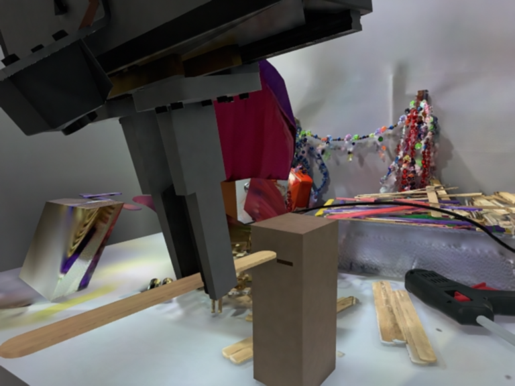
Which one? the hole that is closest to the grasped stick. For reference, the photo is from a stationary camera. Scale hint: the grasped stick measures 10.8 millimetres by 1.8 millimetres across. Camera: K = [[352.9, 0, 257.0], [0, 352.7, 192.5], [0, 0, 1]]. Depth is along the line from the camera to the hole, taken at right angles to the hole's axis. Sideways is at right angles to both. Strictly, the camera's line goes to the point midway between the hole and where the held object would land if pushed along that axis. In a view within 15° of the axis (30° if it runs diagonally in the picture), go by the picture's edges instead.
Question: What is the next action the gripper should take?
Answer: Move the grasped stick 8 mm down in the image and 8 mm away from the camera. Then push it straight in.
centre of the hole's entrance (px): (284, 262)
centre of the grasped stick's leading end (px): (272, 252)
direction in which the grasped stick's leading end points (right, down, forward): [0.63, -0.09, 0.77]
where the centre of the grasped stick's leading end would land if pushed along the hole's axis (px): (288, 245)
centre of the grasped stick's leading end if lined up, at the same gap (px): (268, 270)
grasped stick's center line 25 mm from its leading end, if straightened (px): (241, 265)
